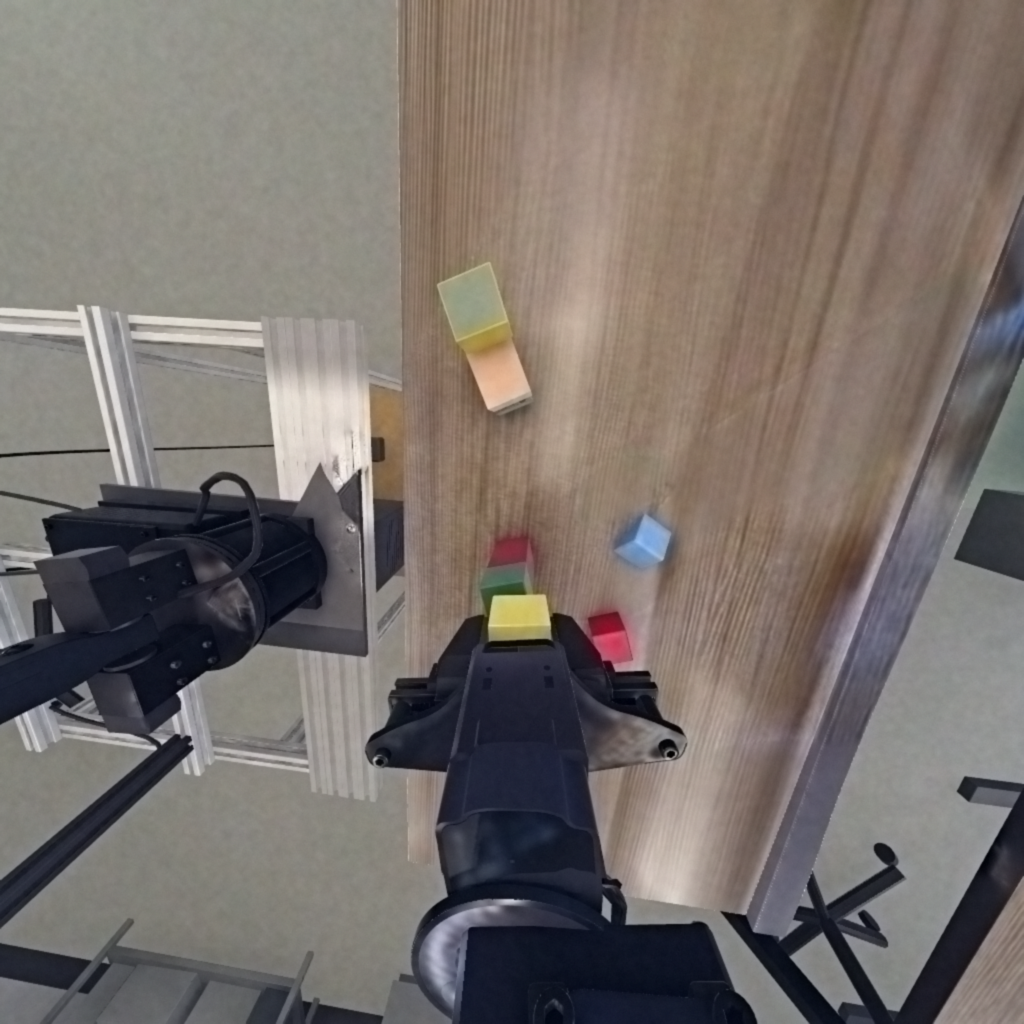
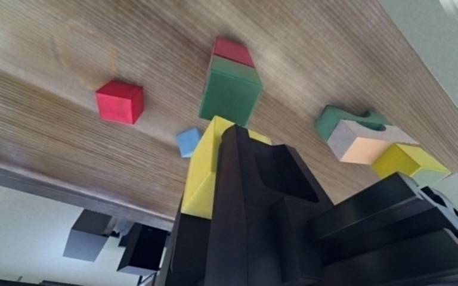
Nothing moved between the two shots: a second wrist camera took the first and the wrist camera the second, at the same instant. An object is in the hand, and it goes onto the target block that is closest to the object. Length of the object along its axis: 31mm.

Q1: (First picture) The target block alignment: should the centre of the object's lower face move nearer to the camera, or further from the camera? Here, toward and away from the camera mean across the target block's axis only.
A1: further

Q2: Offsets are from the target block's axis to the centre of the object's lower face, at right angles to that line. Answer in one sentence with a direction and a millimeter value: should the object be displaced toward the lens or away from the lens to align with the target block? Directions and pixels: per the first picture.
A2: It should be displaced 6.9 mm away from the lens.

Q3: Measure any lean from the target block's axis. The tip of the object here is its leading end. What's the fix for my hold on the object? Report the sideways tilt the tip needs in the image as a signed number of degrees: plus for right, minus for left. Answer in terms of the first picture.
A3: 3°

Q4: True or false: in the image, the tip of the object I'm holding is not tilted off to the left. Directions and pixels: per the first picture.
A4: False

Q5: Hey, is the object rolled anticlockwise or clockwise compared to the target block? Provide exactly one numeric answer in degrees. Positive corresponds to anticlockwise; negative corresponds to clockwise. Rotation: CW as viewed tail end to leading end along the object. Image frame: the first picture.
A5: -11

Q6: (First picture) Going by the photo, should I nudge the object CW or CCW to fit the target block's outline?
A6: Nudge it 11° CCW.
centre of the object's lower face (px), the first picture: (519, 618)
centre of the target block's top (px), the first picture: (505, 604)
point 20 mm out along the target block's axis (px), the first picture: (502, 622)
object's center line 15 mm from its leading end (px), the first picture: (520, 634)
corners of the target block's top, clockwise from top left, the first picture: (477, 587), (523, 579), (533, 621), (488, 628)
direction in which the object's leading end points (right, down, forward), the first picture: [0.02, -0.21, 0.98]
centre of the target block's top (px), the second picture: (229, 103)
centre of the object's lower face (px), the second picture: (229, 147)
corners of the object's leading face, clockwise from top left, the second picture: (215, 114), (270, 138), (239, 172), (190, 155)
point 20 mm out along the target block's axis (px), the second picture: (229, 122)
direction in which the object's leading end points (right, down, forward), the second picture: [-0.01, -0.68, 0.73]
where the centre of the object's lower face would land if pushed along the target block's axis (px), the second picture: (228, 121)
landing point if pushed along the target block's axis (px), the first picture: (522, 597)

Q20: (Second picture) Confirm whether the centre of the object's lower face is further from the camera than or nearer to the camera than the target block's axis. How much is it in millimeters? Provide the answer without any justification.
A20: further, 11.6 mm
